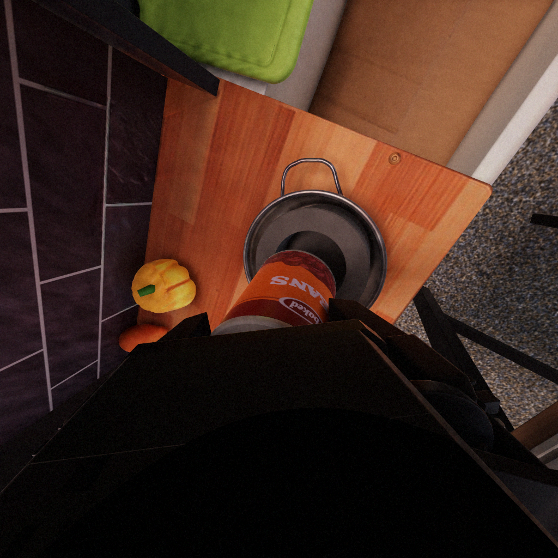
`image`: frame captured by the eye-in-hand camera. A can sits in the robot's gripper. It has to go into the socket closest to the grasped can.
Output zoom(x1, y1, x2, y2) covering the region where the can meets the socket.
zoom(220, 190, 400, 370)
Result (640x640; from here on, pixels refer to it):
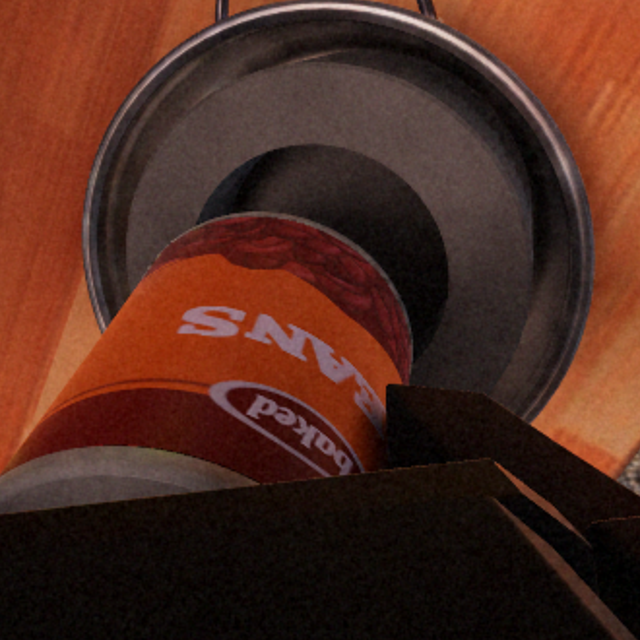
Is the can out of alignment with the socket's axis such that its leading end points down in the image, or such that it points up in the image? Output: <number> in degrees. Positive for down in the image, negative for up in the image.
-7
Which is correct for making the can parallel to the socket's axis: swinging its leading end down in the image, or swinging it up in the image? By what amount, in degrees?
down, 7 degrees
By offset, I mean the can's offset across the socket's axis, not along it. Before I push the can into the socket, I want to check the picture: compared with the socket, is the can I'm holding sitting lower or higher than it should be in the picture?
lower
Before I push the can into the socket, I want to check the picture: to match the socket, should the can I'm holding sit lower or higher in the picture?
higher
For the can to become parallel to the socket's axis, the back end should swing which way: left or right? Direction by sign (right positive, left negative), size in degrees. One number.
-6
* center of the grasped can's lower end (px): (268, 343)
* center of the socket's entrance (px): (312, 277)
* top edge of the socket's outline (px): (318, 143)
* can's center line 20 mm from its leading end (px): (242, 413)
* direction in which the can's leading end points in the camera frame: [0.24, -0.45, 0.86]
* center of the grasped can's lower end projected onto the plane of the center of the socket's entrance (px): (294, 309)
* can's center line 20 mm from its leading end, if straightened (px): (228, 395)
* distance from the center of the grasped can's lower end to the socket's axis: 7 mm
